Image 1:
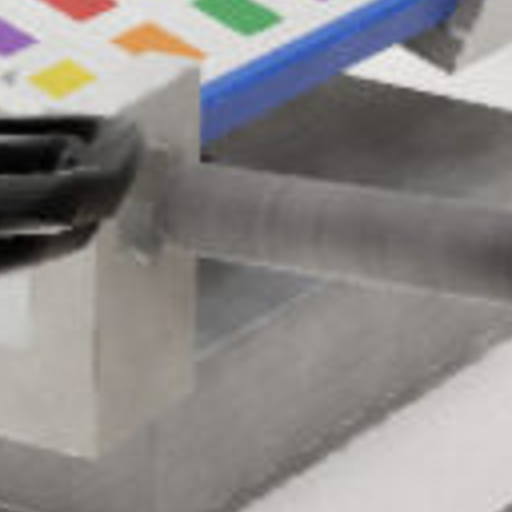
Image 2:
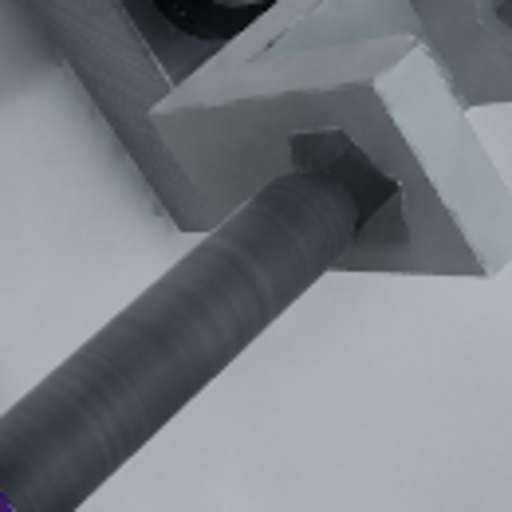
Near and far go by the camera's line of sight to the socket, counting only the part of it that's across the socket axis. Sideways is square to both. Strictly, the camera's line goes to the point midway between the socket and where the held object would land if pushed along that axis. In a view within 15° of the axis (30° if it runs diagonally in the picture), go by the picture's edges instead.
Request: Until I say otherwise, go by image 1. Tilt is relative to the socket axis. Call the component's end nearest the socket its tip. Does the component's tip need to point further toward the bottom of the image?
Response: No

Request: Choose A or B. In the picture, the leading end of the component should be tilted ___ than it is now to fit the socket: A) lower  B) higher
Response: B

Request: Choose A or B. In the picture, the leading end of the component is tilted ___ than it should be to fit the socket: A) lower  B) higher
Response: A

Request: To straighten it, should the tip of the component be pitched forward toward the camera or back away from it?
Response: The tip should be pitched forward toward the camera.

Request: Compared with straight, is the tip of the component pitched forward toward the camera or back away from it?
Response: The tip is pitched back away from the camera.

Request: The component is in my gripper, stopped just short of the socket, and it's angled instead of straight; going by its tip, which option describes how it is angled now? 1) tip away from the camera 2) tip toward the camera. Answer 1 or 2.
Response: 1
